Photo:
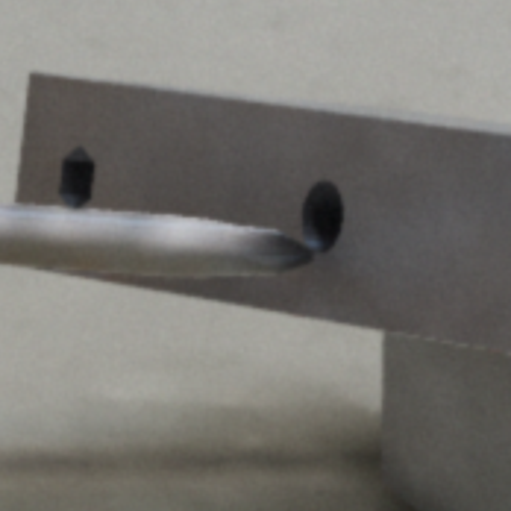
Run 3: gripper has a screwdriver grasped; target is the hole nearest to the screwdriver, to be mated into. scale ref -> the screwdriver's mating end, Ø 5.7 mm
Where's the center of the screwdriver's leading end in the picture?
(312, 256)
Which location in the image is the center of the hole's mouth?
(322, 217)
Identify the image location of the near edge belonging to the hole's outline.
(342, 218)
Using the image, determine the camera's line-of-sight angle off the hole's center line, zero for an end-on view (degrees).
56°
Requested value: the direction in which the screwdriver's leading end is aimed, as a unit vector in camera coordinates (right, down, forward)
[0.85, 0.08, 0.51]
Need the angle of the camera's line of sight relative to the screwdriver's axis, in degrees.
58°
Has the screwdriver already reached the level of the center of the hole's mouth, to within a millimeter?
yes
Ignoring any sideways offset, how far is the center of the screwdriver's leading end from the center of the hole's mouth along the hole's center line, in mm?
0.4 mm
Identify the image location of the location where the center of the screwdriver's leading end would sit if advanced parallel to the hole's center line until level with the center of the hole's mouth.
(315, 256)
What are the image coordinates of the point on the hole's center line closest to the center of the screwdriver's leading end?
(318, 216)
